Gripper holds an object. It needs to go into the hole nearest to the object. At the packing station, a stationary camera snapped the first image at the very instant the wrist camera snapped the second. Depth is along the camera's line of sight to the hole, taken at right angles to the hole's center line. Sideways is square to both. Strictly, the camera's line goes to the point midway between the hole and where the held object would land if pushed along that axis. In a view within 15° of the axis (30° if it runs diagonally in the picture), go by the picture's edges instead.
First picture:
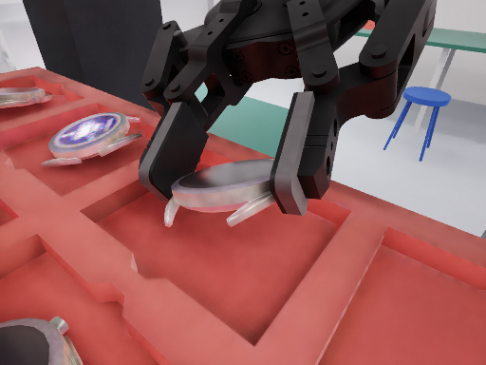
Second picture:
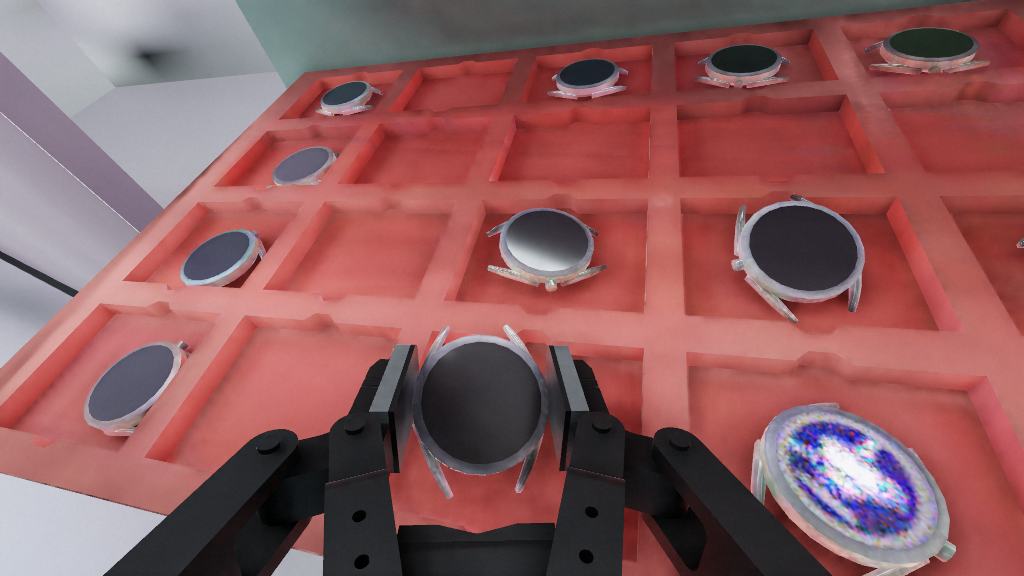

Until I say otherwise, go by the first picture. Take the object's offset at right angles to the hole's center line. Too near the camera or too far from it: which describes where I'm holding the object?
Too near the camera.

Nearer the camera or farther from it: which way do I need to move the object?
Farther from it.

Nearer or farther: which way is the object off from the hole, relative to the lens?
Nearer

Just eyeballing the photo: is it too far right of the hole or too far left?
It's too far right.

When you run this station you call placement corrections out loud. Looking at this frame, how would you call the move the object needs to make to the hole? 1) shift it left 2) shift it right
1

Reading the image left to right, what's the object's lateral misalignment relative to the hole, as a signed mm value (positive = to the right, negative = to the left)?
+8 mm

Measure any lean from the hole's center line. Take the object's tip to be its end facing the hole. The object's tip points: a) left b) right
b

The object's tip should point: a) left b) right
a

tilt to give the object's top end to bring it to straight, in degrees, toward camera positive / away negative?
+22°

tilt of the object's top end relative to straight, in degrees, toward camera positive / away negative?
-22°

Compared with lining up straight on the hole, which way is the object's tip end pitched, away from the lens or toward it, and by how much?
Toward the lens, 22°
